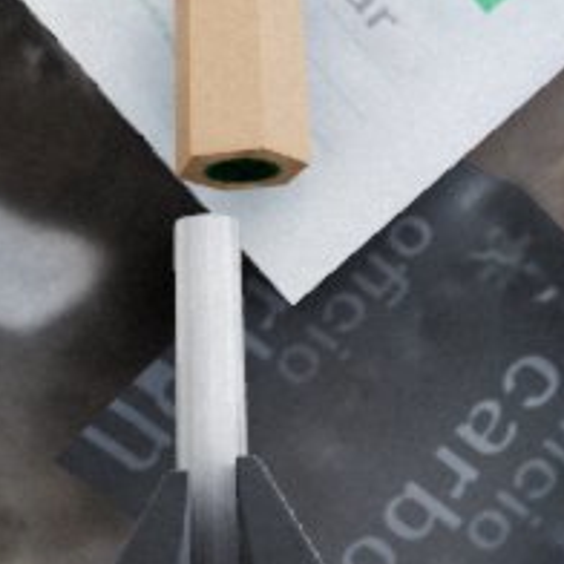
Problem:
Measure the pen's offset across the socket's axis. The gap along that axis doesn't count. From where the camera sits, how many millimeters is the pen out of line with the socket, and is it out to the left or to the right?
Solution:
5.7 mm, to the left
